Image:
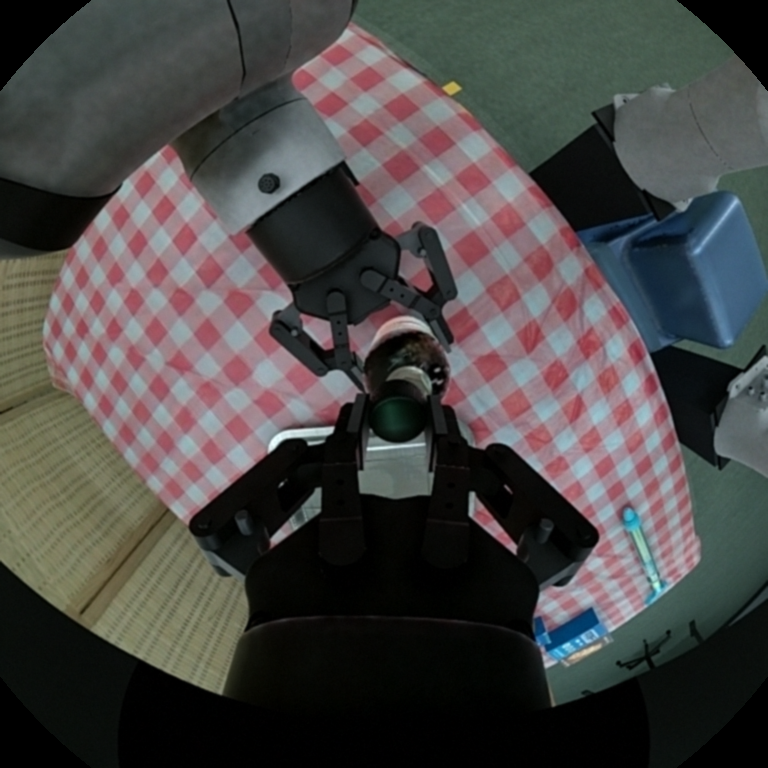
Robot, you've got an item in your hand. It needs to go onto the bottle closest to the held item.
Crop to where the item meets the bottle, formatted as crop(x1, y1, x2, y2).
crop(340, 340, 450, 450)
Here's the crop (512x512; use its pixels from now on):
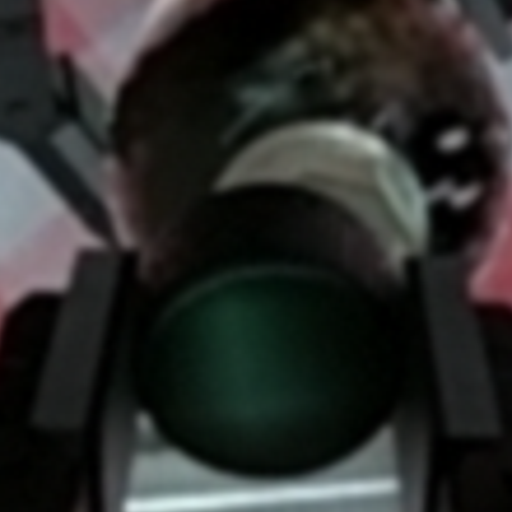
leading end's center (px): (269, 295)
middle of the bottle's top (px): (322, 267)
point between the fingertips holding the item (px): (267, 353)
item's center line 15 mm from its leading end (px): (267, 366)
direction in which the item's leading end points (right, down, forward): [0.05, -0.46, 0.89]
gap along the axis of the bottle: 10.5 mm
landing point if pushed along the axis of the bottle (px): (269, 266)
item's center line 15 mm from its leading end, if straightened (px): (269, 343)
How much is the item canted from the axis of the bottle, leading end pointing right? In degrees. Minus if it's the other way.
1
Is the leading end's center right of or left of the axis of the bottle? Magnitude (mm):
left, 6.4 mm
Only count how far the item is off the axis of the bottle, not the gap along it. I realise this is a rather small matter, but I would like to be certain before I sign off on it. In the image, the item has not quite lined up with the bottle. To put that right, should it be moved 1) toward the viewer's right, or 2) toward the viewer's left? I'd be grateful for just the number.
1
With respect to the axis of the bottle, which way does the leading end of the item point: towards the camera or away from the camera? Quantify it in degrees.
towards, 11°
